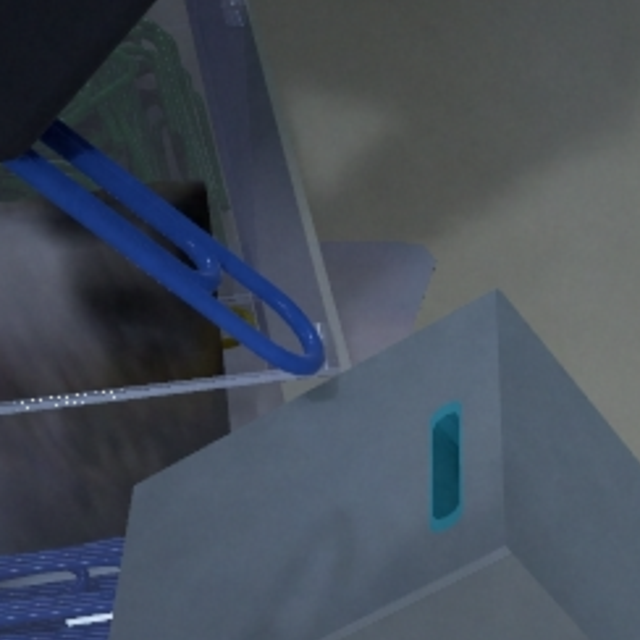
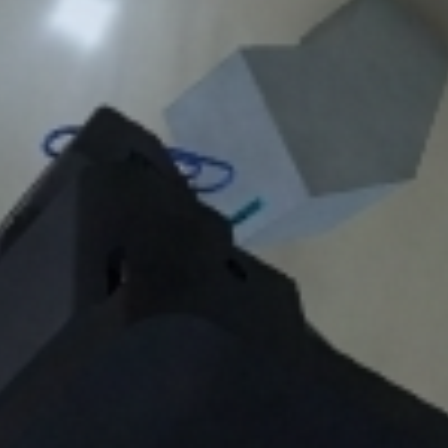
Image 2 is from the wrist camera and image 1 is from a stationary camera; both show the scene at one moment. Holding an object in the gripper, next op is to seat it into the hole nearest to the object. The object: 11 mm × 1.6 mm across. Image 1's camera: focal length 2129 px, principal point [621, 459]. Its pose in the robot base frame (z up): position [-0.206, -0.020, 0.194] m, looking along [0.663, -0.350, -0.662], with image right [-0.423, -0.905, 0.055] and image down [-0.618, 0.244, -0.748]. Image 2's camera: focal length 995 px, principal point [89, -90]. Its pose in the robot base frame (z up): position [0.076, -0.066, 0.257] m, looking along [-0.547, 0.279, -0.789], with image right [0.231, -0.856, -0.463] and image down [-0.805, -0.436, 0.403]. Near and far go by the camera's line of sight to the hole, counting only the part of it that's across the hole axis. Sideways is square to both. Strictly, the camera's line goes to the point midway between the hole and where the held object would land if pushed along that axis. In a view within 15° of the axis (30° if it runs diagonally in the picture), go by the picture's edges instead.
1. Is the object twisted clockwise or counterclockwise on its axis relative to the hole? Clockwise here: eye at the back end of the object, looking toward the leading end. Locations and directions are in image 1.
counterclockwise
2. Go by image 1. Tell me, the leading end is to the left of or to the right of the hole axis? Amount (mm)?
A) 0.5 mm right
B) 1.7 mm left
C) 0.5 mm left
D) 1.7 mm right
B
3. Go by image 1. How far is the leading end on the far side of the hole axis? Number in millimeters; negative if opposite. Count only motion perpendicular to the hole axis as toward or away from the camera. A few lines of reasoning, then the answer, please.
Image 1: leading end at [322, 362], hole at [446, 464]
Image 2: leading end at [228, 182], hole at [245, 213]
Let g be the gap along the axis, d the offset away from image 1's camera, and s the offset to the right in image 1
s ≈ -1.7 mm
In image 1 it looks 11.9 mm out along the axis: 0.85 g + 0.53 d = 11.9
In image 2 it looks 2.3 mm out along the axis: 0.68 g - 0.54 d - 0.5 s = 2.3
Solving: g = 8.8 mm, d = 8.4 mm
So: 8.4
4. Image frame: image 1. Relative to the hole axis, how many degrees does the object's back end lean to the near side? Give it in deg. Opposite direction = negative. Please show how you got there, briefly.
If it were straight, the object would be seen about 62° from end-on
It's seen about 74° from end-on
Its back end leans 74 - 62 = 12° to the far side, so its leading end points to the near side
So: -12
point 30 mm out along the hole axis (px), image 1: [190, 178]
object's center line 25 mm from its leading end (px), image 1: [48, 153]
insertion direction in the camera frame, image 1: [0.52, 0.63, 0.58]
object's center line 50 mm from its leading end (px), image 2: [50, 136]
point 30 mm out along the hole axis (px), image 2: [149, 230]
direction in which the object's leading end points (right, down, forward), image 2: [0.77, 0.33, 0.55]
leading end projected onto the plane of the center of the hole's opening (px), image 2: [254, 178]
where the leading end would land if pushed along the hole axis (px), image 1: [390, 436]
